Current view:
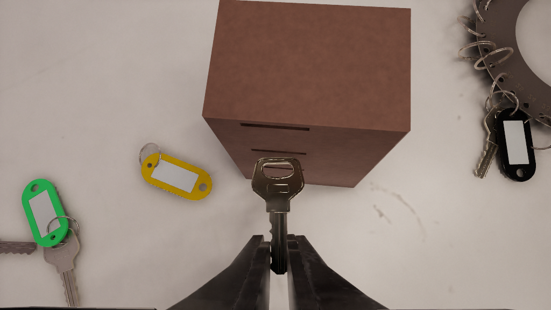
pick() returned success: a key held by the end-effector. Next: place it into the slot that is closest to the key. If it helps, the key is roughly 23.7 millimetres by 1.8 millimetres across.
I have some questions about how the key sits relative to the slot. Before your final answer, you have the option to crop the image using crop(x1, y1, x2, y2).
crop(180, 120, 370, 310)
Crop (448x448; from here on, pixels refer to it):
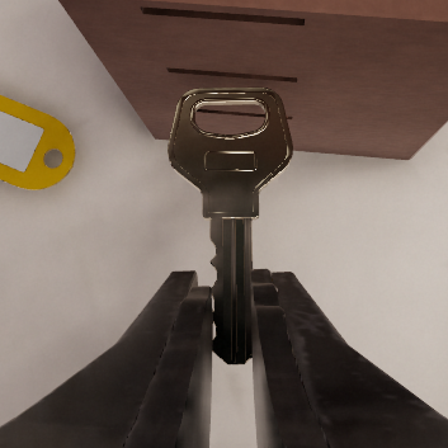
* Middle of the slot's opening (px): [231, 75]
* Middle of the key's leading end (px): [229, 89]
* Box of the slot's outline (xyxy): [166, 67, 297, 82]
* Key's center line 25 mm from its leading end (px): [230, 215]
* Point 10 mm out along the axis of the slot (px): [227, 125]
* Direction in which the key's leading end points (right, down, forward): [-0.01, -0.92, 0.39]
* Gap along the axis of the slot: 2 mm
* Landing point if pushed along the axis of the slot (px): [230, 77]
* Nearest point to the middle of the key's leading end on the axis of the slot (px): [230, 87]
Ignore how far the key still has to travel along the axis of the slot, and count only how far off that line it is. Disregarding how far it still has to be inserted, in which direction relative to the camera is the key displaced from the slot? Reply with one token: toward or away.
away
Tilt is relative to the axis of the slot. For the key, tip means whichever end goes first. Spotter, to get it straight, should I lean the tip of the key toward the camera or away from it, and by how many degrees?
Toward the camera, 9°
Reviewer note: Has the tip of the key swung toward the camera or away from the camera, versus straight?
The tip has swung 9° away from the camera.
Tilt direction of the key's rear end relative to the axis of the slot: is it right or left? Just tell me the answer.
Right
